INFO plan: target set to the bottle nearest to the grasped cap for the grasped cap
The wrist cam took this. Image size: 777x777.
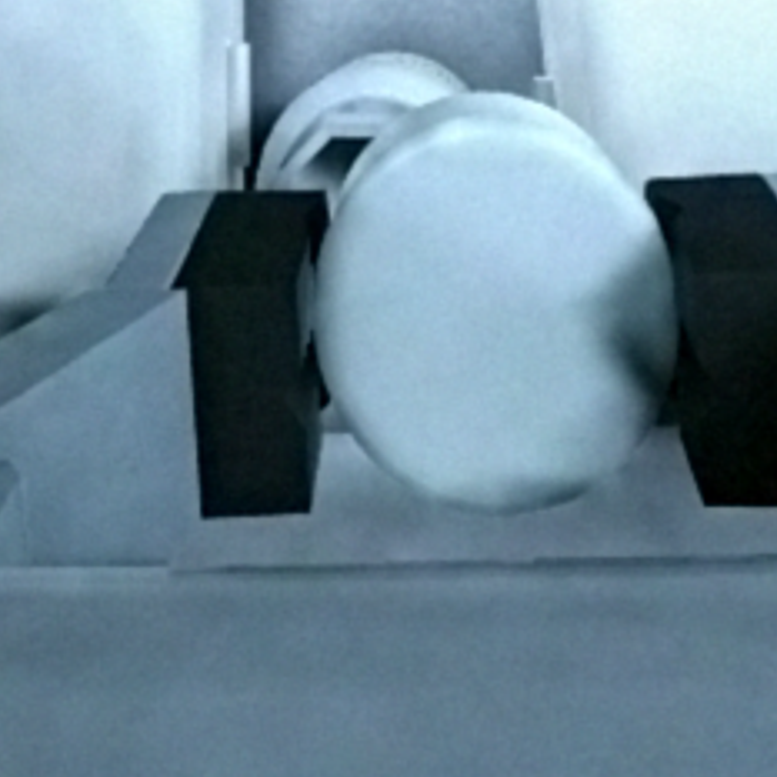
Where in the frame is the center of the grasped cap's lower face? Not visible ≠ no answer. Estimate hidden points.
(484, 254)
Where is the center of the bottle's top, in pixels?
(364, 229)
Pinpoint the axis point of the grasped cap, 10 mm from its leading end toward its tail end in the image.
(492, 293)
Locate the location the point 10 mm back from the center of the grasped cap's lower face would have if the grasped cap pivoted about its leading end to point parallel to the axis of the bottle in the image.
(488, 287)
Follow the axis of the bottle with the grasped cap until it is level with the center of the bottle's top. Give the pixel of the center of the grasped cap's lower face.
(479, 212)
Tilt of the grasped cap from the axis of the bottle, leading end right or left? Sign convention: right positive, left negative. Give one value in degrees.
-2
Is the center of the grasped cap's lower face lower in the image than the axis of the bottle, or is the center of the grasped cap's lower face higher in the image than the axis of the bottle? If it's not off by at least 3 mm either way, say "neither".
neither
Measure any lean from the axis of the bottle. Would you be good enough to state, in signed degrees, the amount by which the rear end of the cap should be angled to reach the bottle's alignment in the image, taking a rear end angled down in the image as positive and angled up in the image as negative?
-3°
